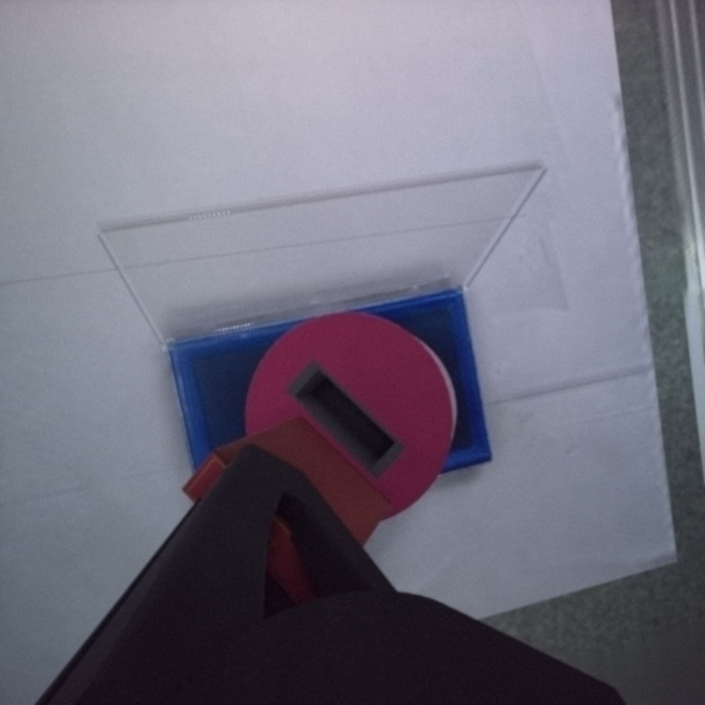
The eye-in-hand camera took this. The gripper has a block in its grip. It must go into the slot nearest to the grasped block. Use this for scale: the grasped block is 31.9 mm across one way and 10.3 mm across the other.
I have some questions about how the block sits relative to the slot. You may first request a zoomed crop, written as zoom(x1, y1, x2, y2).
zoom(200, 260, 510, 570)
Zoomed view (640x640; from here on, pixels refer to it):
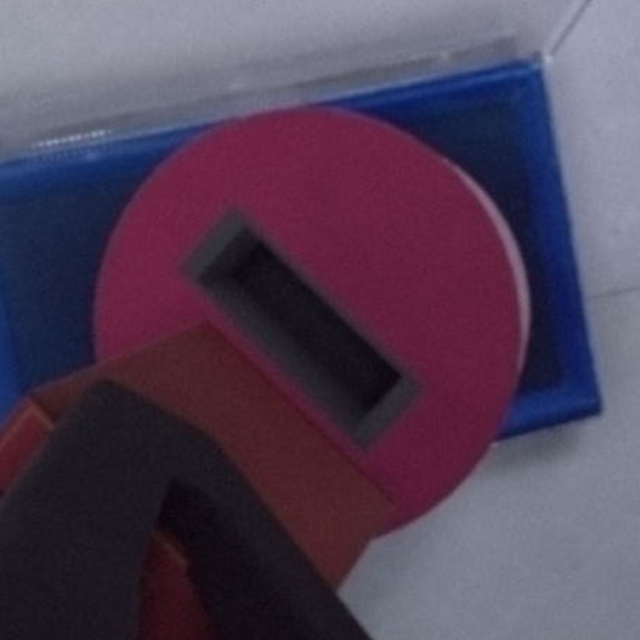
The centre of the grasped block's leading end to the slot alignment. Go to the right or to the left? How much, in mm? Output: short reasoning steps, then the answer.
Leading end at [275, 437], slot at [297, 326]
Gap along the axis ≈ 27.8 mm
Pushed straight in, it lands at [322, 403]
Its miss has a component of 24.9 px to the right
Scale that way ≈ 6.58 px/mm
Offset = 24.9 / 6.58 = 3.8 mm
Answer: 3.8 mm left
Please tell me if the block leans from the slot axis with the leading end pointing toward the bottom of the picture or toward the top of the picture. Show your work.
Leading end at [275, 437]
30 mm back along its center line: [178, 516]
If it were straight, that would be at [197, 493]
The difference has a component of 24.6 px toward the bottom of the picture
At about 10.5 px/mm, that's 24.6 / 10.5 = 2.3 mm
Its rear end leans asin(2.3 / 30) = 4° that way, so its leading end points toward the top of the picture
Answer: Up
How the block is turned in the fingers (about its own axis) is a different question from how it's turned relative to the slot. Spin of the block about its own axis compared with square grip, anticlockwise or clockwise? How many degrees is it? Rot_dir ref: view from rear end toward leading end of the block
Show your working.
Across its leading end, its midline runs from [184, 347] to [370, 531]
Square in the fingers, that would run from [185, 346] to [368, 532]
So it's rolled about 1° anticlockwise
Answer: 1° anticlockwise
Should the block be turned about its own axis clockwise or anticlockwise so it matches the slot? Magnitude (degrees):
0°
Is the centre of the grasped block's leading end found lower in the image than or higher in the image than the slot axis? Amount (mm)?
11.3 mm lower
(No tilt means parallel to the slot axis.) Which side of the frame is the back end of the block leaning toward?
Left
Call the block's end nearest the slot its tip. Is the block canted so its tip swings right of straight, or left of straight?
Right
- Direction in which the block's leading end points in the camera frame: [0.28, -0.04, 0.96]
